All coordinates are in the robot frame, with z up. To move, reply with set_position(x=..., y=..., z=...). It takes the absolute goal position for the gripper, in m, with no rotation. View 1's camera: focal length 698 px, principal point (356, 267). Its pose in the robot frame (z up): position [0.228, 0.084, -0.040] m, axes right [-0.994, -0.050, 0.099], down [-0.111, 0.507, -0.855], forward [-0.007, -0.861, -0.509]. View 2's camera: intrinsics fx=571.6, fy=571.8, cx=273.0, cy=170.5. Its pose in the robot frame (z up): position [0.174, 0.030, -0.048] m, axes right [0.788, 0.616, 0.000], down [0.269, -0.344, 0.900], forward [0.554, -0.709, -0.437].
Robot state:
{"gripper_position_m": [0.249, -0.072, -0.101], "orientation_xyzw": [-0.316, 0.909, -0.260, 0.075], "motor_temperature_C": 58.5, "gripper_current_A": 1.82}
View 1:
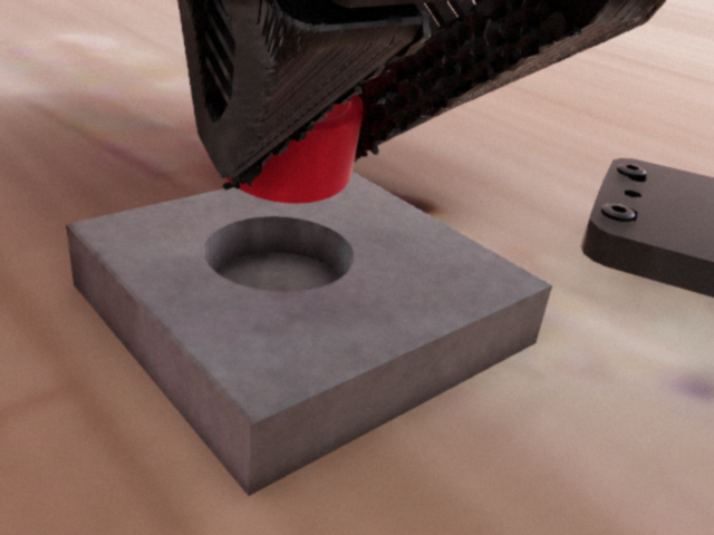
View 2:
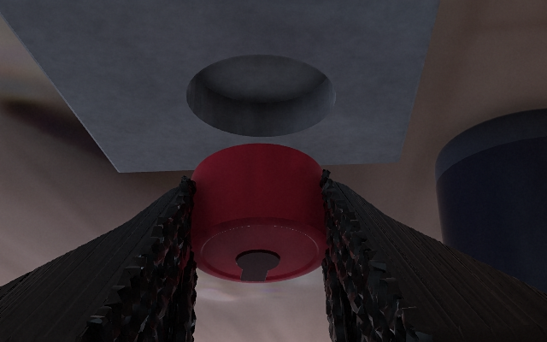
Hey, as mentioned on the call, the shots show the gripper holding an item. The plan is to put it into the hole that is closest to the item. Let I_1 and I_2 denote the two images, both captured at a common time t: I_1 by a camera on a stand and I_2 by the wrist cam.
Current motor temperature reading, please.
58.5 C

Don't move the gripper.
set_position(x=0.249, y=-0.072, z=-0.101)

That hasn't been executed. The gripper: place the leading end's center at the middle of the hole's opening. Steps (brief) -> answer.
Now at [0.249, -0.072, -0.101]
Move by [0.000, 0.001, -0.023]
x: 0.249 + 0.000 = 0.249
y: -0.072 + 0.001 = -0.071
z: -0.101 - 0.023 = -0.124
So: set_position(x=0.249, y=-0.071, z=-0.124)
